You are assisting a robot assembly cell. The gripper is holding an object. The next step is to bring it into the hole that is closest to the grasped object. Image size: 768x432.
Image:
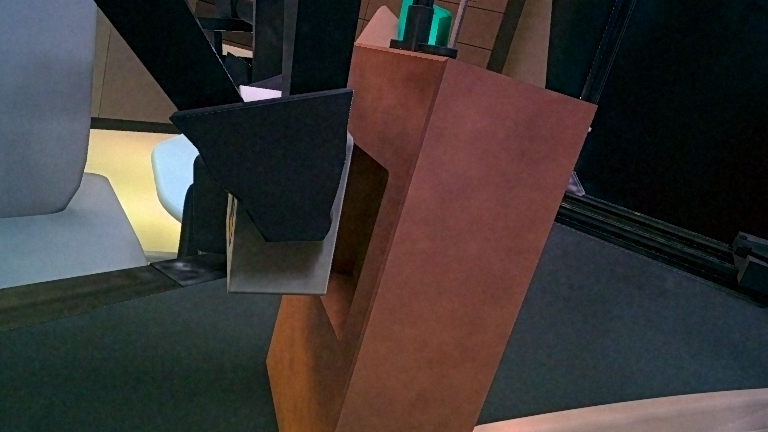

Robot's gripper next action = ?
Swing the object's rear end 5.8° up in the image and 3.2° toward the camera, pivoting on its leading end. Twist it 5.9° counterclockwise, as seen from its rear end. Move the object 8.3 mm down in the image and 4.8 mm toward the camera. Then push it straight in.
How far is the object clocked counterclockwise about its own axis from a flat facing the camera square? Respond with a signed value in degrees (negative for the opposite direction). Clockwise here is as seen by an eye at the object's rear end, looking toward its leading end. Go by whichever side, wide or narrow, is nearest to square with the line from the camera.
-21.6
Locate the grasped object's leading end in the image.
(326, 190)
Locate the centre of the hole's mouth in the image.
(341, 228)
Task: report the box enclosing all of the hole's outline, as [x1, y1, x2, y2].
[307, 133, 390, 344]
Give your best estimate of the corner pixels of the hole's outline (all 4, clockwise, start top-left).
(343, 133), (390, 172), (340, 344), (307, 268)
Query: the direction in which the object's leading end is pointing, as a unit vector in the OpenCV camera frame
[0.94, 0.07, 0.32]
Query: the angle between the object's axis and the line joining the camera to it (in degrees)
77.6°
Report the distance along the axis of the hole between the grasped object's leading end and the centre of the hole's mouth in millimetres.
4.1 mm
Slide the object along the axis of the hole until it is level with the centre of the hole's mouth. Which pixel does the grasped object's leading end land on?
(342, 193)
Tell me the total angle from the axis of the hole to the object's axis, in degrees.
6.6°
